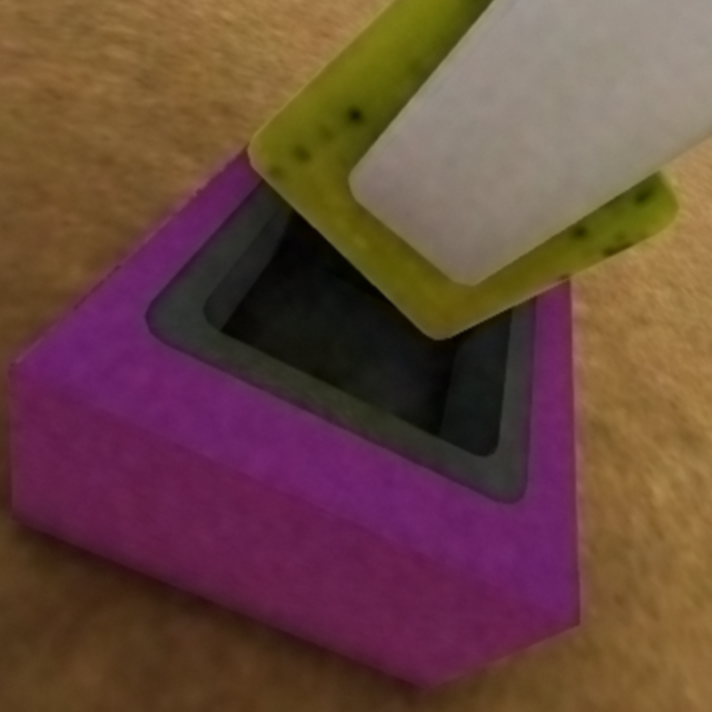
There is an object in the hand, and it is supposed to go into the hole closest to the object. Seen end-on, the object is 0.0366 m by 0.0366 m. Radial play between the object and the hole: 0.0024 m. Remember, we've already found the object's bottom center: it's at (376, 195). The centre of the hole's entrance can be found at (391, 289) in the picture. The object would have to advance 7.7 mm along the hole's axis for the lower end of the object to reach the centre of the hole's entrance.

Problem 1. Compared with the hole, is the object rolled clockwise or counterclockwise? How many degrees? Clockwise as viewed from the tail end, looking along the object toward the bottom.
counterclockwise, 1°
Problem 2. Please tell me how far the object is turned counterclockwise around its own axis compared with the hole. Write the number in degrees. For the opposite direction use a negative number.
1
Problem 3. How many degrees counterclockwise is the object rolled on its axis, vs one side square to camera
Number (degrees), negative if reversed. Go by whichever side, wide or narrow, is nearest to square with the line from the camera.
15
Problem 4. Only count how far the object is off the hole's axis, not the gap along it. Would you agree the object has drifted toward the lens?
No
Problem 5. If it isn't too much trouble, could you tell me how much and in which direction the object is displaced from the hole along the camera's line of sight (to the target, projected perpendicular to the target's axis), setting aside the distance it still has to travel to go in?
8.3 mm away from the camera
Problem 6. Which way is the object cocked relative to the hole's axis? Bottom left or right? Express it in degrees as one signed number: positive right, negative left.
-22
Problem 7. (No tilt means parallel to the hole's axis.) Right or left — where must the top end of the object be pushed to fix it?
It must be pushed to the left.
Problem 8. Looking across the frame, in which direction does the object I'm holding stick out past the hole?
To the left.
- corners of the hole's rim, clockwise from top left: (314, 161), (516, 272), (496, 465), (191, 317)
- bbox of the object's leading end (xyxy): [232, 64, 462, 351]
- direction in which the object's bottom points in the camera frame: [-0.74, 0.44, 0.50]
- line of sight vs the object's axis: 60°
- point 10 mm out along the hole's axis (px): (420, 244)
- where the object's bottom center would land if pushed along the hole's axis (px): (357, 231)
